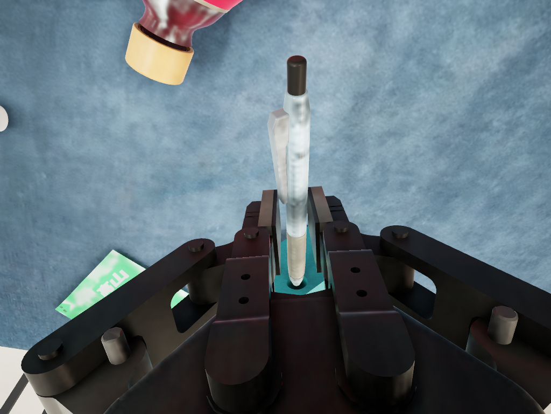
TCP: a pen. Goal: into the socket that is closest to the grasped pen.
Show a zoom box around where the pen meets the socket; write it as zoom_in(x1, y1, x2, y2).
zoom_in(240, 210, 340, 310)
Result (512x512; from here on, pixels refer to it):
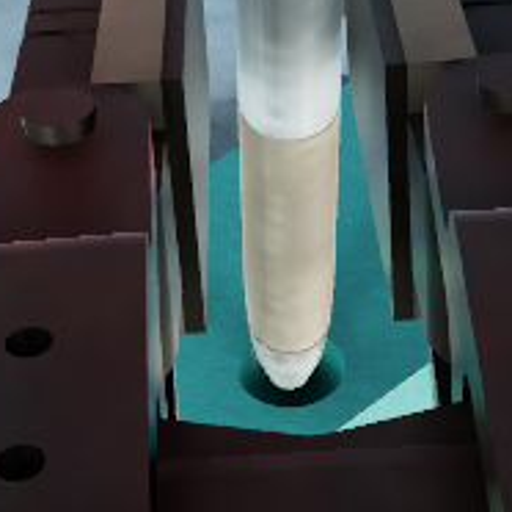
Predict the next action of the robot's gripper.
Tilt the pen's back end 16° away from the viewer, pivoting on its leading end. Move the pen 2.8 mm away from the viewer. Then push it straight in.
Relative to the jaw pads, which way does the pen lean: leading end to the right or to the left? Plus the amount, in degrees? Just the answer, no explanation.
Left, 2°
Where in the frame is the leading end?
x=288, y=373
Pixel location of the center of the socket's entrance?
x=290, y=367
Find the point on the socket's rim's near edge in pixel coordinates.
x=293, y=407
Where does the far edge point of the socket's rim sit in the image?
x=288, y=328
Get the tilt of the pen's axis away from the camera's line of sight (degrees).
29°
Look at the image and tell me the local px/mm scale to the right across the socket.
8.1
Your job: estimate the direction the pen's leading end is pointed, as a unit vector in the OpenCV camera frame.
[0.04, 0.65, 0.76]
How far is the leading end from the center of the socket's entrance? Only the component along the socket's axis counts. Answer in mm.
1.8 mm
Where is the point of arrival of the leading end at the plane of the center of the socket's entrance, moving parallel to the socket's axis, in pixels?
x=289, y=384
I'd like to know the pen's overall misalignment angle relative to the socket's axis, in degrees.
17°
